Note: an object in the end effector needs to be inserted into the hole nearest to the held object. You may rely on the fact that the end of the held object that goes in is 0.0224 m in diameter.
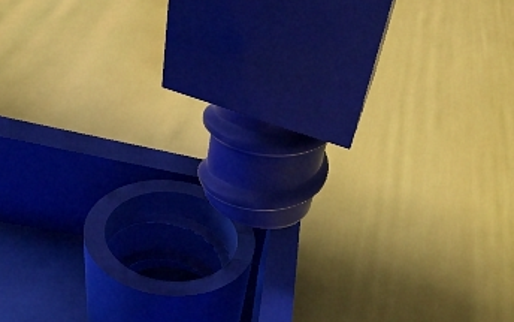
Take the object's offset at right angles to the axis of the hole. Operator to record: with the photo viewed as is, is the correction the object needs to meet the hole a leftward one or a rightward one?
Leftward
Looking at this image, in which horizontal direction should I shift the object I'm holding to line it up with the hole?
To the left.
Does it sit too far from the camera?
Yes.
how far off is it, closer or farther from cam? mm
farther, 0.9 mm
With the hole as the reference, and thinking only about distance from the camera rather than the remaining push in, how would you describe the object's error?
Further from the camera than the target
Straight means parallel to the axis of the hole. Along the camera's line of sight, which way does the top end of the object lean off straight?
Away from the camera
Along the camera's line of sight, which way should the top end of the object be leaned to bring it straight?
Toward the camera
